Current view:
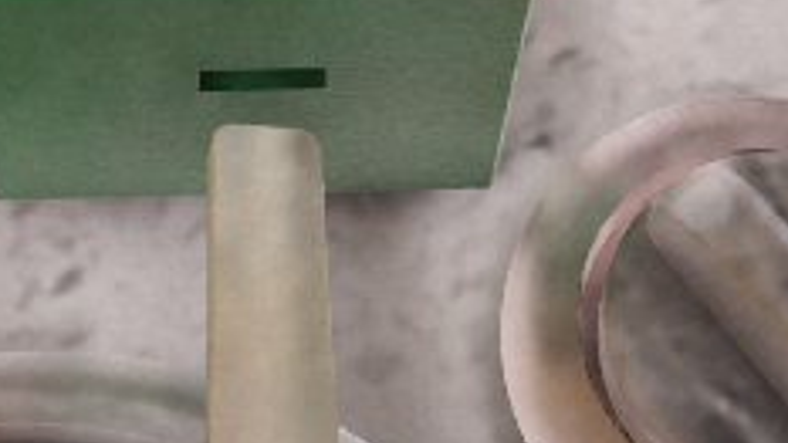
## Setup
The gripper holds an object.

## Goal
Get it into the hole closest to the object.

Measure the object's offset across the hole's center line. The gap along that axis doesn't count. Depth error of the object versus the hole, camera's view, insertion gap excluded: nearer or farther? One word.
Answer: nearer
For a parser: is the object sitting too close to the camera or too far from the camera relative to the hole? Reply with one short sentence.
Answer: It is too close to the camera.
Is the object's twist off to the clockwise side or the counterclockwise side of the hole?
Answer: clockwise
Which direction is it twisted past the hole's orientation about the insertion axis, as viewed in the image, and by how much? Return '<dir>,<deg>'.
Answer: clockwise,10
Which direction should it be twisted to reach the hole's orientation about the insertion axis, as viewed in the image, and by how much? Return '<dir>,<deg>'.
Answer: counterclockwise,10
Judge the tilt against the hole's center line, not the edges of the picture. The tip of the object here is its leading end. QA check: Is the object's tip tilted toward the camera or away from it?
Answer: The tip is tilted 5° away from the camera.
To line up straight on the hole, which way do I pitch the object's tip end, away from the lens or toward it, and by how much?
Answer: Toward the lens, 5°
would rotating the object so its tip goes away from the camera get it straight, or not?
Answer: no
